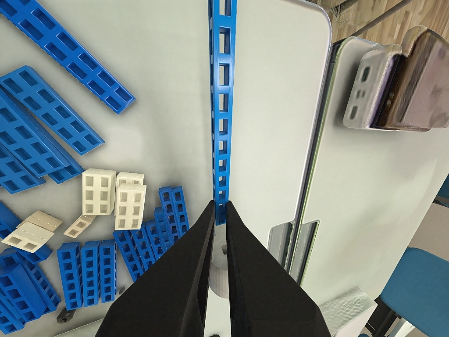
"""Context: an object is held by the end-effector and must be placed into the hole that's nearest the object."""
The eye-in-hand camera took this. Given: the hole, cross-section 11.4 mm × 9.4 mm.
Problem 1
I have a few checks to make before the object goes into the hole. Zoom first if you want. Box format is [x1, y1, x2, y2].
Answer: [160, 190, 260, 290]
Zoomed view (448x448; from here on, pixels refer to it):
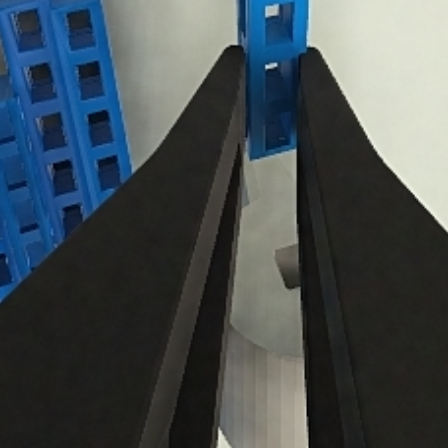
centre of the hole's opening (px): [306, 262]
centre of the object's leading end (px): [270, 138]
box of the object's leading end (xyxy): [239, 115, 303, 162]
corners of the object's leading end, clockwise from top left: [239, 128], [289, 115], [303, 148], [250, 162]
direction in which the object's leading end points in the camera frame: [-0.02, 0.87, 0.49]
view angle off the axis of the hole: 41°
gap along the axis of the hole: 30 mm
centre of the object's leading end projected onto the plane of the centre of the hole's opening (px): [270, 262]

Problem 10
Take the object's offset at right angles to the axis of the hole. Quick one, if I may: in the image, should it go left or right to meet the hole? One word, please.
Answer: right

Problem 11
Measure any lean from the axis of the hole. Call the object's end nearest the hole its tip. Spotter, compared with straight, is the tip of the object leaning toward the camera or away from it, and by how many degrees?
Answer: Away from the camera, 10°

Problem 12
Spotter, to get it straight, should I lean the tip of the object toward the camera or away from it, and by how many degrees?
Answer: Toward the camera, 10°

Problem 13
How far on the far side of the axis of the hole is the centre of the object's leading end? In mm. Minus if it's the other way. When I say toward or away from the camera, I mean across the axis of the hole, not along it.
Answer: 0

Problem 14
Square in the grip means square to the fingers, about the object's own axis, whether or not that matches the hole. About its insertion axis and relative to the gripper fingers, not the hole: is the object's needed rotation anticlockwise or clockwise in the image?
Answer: clockwise

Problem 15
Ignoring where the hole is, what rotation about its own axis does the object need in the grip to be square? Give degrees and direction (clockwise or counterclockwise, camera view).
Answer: 19° clockwise

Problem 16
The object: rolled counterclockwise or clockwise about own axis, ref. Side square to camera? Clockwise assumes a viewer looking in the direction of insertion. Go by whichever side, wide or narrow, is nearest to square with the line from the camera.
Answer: counterclockwise
